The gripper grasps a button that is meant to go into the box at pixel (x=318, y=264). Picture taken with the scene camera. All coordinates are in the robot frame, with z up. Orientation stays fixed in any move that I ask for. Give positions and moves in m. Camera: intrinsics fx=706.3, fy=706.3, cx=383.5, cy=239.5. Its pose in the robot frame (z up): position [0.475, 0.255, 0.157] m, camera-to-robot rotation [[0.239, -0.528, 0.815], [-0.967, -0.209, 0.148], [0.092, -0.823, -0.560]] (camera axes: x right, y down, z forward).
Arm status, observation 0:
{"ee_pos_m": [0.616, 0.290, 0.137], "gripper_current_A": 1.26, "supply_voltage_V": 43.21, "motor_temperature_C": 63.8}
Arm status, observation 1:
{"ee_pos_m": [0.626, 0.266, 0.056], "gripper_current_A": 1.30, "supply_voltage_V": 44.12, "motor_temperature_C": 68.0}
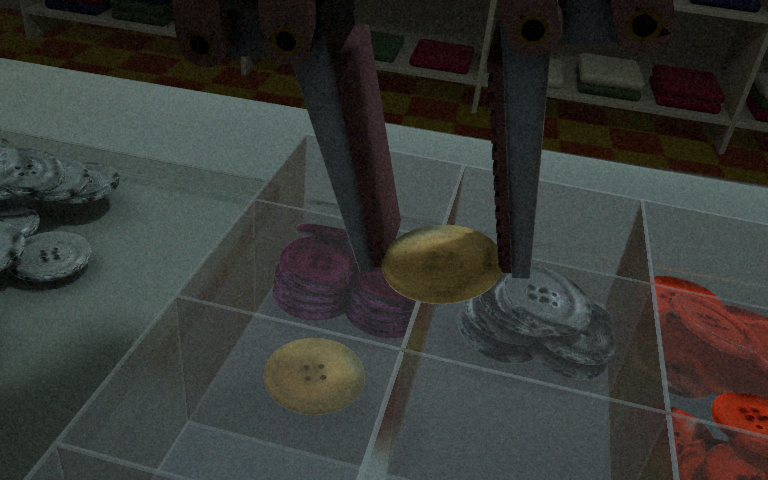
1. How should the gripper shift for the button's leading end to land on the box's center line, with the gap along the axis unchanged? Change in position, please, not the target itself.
[0.000, 0.032, 0.000]
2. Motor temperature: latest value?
68.0 C
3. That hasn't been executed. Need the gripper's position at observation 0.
[0.616, 0.290, 0.137]
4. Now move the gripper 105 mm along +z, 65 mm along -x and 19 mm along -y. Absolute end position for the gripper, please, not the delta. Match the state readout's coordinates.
[0.561, 0.247, 0.161]
